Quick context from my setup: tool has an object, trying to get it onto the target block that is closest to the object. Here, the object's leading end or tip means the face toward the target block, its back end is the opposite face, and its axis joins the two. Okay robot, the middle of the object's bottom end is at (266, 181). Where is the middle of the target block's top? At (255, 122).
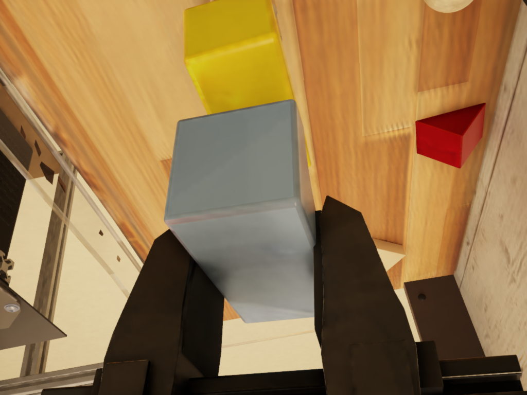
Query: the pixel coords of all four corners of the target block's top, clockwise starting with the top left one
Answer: (181, 61), (278, 34), (313, 169), (239, 187)
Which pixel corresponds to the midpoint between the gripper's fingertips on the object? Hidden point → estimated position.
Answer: (266, 238)
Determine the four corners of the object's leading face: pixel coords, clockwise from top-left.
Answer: (175, 118), (295, 95), (333, 228), (246, 240)
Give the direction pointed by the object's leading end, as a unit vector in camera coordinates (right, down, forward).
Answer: [0.00, -0.82, 0.57]
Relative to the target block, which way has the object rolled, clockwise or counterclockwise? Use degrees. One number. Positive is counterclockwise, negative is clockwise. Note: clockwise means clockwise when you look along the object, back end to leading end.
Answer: 1
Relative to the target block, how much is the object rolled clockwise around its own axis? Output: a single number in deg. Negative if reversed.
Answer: -1
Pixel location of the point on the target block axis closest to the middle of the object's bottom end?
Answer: (266, 198)
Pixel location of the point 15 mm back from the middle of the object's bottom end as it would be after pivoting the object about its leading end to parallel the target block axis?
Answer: (272, 224)
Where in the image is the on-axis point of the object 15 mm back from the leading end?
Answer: (266, 227)
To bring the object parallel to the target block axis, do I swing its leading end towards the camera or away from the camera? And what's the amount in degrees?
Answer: 3° away
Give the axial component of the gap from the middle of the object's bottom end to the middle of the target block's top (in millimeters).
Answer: 32.7
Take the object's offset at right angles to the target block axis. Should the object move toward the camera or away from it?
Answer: away
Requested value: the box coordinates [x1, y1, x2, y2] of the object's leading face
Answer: [175, 95, 333, 240]
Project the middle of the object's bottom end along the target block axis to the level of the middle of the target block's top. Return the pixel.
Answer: (254, 104)
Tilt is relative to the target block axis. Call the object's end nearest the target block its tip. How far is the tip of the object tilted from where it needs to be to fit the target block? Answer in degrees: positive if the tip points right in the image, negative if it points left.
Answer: +7°
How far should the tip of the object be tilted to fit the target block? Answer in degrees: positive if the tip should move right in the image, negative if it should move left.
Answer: -7°
